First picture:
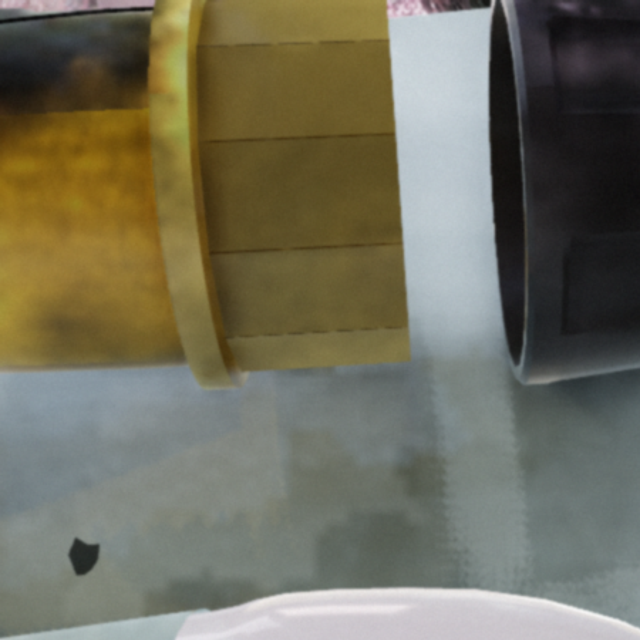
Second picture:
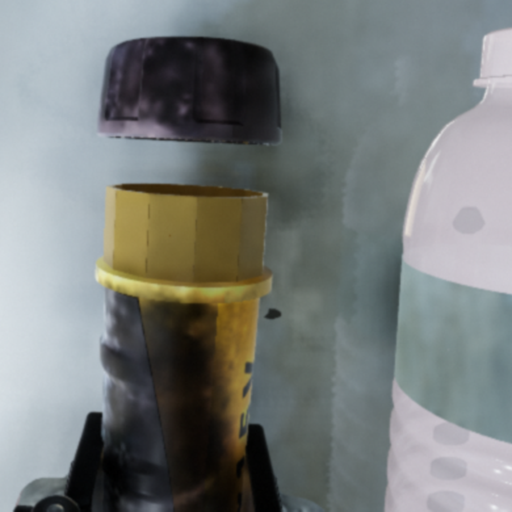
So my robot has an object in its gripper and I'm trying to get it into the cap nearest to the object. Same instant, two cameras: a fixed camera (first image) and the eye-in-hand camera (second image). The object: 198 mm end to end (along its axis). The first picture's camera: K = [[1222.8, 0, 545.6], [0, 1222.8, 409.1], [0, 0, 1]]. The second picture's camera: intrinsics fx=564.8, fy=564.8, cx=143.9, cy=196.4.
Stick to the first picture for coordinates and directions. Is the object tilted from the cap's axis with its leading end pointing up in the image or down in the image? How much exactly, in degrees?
0 degrees
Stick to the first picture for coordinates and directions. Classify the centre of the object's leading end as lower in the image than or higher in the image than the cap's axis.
higher
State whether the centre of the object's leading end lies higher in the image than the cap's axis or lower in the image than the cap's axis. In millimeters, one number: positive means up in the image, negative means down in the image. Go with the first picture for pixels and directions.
1.3
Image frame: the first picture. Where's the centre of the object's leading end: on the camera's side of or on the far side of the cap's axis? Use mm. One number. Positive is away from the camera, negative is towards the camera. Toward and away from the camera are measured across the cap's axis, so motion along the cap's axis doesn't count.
-1.9
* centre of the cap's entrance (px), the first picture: [505, 187]
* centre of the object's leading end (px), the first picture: [399, 182]
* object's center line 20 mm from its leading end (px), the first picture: [240, 190]
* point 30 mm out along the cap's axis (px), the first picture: [273, 198]
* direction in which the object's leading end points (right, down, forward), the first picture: [0.99, -0.07, 0.11]
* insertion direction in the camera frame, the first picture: [0.99, -0.07, 0.11]
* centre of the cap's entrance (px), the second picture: [187, 140]
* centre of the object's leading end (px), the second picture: [187, 189]
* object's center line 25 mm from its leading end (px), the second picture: [182, 276]
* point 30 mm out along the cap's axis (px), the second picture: [182, 244]
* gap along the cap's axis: 13.8 mm
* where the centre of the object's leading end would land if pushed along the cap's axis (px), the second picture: [190, 140]
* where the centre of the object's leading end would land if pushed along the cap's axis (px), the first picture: [506, 177]
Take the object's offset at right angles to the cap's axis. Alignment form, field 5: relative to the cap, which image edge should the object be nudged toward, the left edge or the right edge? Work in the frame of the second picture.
Left edge
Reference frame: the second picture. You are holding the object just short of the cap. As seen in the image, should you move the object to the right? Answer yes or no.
No
